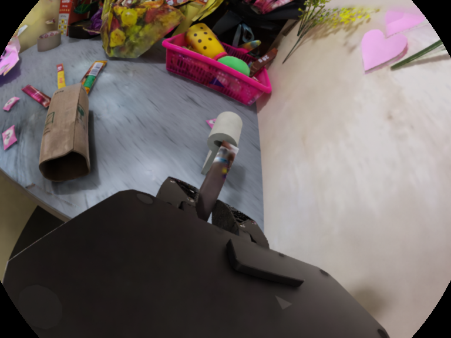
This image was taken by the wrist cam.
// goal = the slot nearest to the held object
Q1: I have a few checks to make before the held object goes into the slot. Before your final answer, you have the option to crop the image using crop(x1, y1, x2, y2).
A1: crop(180, 120, 280, 220)
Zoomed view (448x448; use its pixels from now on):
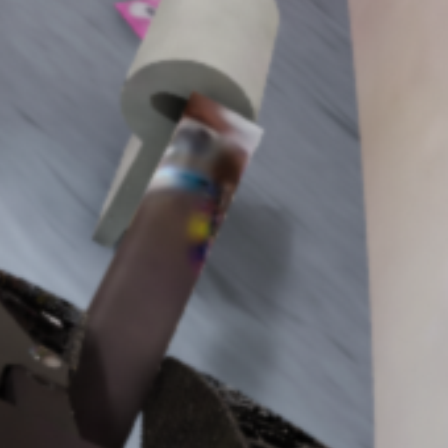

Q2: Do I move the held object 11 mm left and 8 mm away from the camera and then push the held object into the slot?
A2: Not yet. Tilt the held object's tail end 8 degrees right and 12 degrees toward the camera, pivoting on its leading end. Then make that move, and guide it straight in.
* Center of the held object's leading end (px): [229, 110]
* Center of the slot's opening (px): [186, 113]
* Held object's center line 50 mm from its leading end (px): [157, 262]
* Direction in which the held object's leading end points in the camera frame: [0.36, -0.80, 0.48]
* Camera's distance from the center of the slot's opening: 21.8 cm
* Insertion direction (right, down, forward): [0.19, -0.74, 0.65]
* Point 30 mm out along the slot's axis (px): [162, 189]
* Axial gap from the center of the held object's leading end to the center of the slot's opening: 3 mm
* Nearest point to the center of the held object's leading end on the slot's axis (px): [184, 120]
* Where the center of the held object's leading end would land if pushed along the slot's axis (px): [230, 103]
